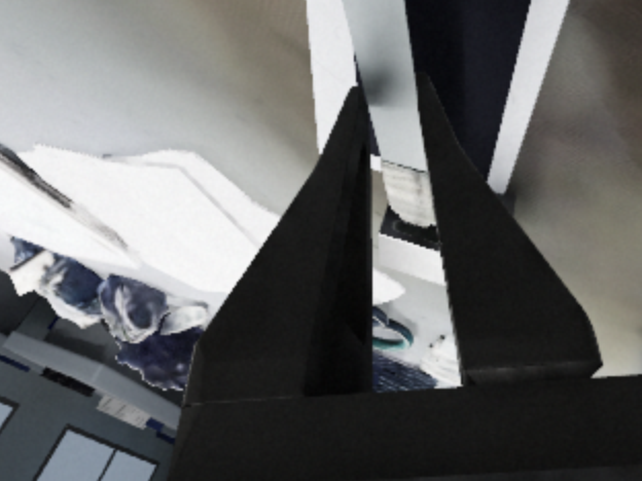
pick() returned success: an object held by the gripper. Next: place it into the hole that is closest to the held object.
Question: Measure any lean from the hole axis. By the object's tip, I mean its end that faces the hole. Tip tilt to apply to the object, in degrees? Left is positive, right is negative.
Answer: +7°

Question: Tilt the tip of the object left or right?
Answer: Left

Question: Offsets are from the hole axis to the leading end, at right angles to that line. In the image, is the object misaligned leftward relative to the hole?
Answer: Yes

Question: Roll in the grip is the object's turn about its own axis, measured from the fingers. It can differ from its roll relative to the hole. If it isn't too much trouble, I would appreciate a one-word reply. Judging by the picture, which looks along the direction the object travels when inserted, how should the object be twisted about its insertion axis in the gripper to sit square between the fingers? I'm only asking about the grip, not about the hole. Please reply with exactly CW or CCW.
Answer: CCW
